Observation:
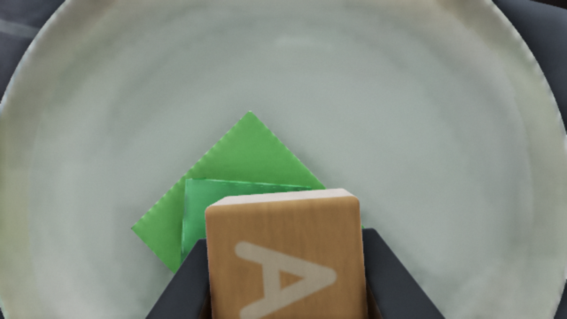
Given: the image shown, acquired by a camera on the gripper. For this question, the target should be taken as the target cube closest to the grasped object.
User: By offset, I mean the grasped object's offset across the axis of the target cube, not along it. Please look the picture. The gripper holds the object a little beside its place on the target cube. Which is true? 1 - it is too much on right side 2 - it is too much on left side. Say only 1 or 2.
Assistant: 1

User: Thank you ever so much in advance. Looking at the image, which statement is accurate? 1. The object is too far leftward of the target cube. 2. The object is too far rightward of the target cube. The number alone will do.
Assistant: 2

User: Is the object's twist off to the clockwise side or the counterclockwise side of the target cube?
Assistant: counterclockwise

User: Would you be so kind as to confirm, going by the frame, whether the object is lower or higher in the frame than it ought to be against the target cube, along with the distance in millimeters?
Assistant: Lower, 1.1 mm

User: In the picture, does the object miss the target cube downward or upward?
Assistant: It misses downward in the picture.

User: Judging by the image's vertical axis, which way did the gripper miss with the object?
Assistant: Down
